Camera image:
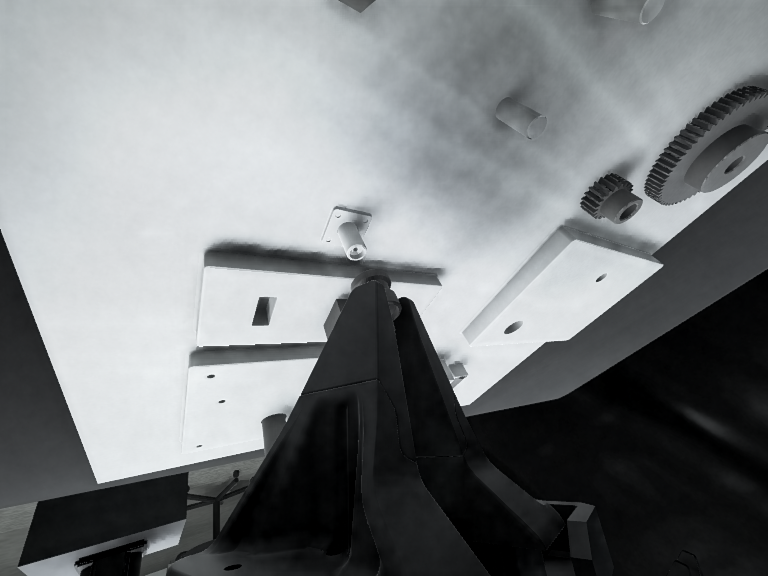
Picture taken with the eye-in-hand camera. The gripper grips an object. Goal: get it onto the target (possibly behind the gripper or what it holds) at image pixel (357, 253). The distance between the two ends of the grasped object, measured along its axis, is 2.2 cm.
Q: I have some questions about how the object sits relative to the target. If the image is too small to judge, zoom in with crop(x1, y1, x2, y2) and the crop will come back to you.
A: crop(320, 210, 420, 310)
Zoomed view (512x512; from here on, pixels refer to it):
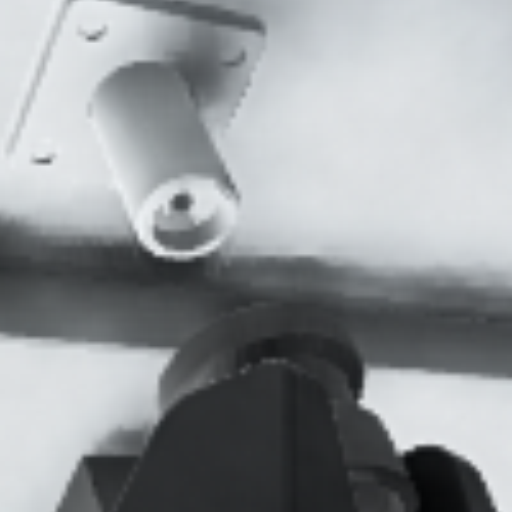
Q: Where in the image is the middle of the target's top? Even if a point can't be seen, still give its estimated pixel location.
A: (191, 220)
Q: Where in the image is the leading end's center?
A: (254, 373)
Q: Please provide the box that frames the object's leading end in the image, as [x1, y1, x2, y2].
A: [154, 297, 351, 442]
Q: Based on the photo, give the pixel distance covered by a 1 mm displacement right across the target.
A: 13.1
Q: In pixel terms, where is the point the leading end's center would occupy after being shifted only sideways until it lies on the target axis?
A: (252, 357)
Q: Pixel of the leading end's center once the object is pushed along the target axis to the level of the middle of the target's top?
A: (193, 236)
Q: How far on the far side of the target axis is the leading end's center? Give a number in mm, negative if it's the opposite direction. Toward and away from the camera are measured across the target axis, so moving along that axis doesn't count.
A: +1.7
